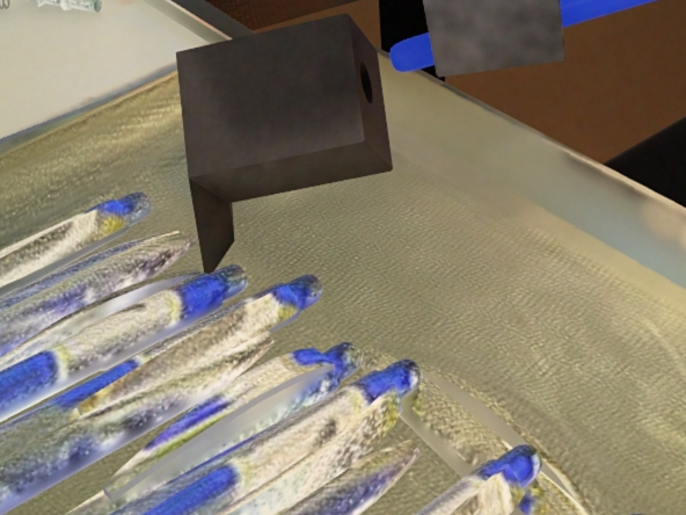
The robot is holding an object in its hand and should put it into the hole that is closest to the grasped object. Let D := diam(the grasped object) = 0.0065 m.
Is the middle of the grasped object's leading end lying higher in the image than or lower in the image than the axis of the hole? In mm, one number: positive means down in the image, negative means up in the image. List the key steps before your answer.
Leading end at (392, 60), hole at (366, 82)
Gap along the axis ≈ 6.0 mm
Pushed straight in, it lands at (363, 66)
Its miss has a component of 16.7 px up in the image
Scale that way ≈ 5.03 px/mm
Offset = 16.7 / 5.03 = 3.3 mm
Final answer: -3.3
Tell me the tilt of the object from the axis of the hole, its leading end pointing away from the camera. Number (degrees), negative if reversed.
1
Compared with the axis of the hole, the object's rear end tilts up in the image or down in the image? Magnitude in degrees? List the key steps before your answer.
Leading end at (392, 60)
30 mm back along its center line: (538, 17)
If it were straight, that would be at (540, 27)
The difference has a component of 10.4 px up in the image
At about 5.21 px/mm, that's 10.4 / 5.21 = 2.0 mm
Its rear end leans asin(2.0 / 30) = 4° that way, so its leading end points down in the image
Final answer: Up, 4°
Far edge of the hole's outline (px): (370, 81)
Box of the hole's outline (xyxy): [360, 61, 372, 104]
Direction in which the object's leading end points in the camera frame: [-0.93, 0.23, 0.27]
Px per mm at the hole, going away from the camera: 1.0
